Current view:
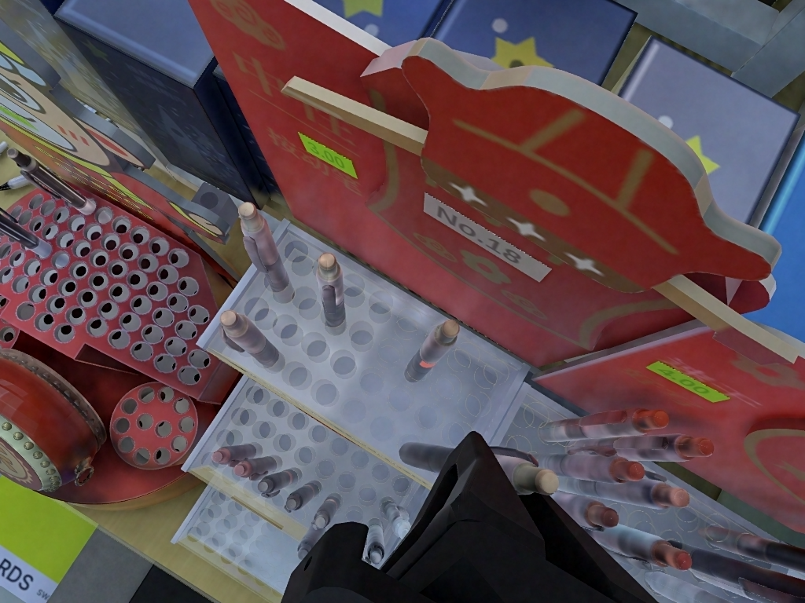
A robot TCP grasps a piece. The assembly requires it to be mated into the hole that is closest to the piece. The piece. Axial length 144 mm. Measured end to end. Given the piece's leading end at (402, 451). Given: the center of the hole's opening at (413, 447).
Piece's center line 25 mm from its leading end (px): (416, 454)
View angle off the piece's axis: 15 degrees
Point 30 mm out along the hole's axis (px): (417, 450)
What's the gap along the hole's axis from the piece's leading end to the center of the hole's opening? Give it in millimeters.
Hard to tell from nearly end-on: probably 0 to 28 mm. A look from the side would settle it.
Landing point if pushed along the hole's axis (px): (402, 451)
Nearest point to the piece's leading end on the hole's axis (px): (413, 447)
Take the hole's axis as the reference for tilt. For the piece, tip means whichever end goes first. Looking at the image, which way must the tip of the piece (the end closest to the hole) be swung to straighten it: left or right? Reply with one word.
right
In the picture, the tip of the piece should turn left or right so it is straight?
right
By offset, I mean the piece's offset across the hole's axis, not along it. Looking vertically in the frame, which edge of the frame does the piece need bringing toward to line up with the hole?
The top edge
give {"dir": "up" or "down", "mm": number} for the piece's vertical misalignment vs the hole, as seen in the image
{"dir": "down", "mm": 1.9}
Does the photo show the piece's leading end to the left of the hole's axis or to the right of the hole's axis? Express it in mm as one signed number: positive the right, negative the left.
-5.4
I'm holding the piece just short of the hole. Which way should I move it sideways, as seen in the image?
Right.
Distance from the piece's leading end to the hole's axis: 5.7 mm
